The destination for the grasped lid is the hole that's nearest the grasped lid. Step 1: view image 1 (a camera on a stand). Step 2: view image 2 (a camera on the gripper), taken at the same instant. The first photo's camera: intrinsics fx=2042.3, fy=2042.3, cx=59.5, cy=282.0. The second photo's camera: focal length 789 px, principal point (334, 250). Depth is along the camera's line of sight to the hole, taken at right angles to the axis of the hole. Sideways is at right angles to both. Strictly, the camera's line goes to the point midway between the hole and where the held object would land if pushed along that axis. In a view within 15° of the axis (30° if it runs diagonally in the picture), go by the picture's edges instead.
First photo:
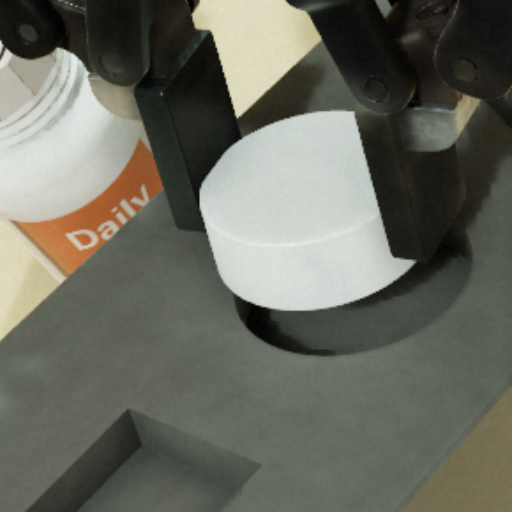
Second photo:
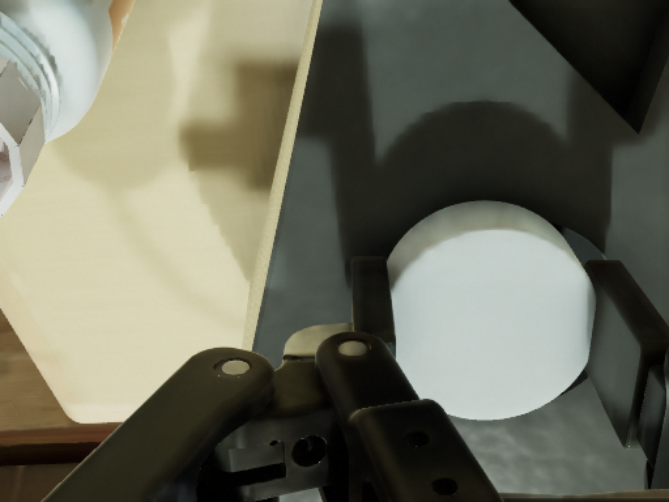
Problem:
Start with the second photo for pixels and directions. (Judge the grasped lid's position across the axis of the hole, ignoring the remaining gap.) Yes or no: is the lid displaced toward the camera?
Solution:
Yes
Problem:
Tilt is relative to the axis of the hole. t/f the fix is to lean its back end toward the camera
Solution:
false
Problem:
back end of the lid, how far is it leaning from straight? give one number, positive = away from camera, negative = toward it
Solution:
-2°
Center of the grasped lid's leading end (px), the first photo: (323, 240)
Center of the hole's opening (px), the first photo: (351, 272)
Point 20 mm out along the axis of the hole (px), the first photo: (330, 195)
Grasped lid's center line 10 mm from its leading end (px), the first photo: (313, 201)
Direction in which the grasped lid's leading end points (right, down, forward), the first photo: [0.28, 0.76, 0.58]
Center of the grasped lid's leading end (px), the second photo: (478, 294)
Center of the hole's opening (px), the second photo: (514, 318)
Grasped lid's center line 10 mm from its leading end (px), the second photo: (485, 314)
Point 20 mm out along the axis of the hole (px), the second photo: (532, 364)
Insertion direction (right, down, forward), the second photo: [0.03, -0.39, 0.92]
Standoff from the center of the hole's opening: 1.6 mm
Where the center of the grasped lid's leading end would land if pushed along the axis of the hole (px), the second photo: (477, 291)
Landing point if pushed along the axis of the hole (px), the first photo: (325, 246)
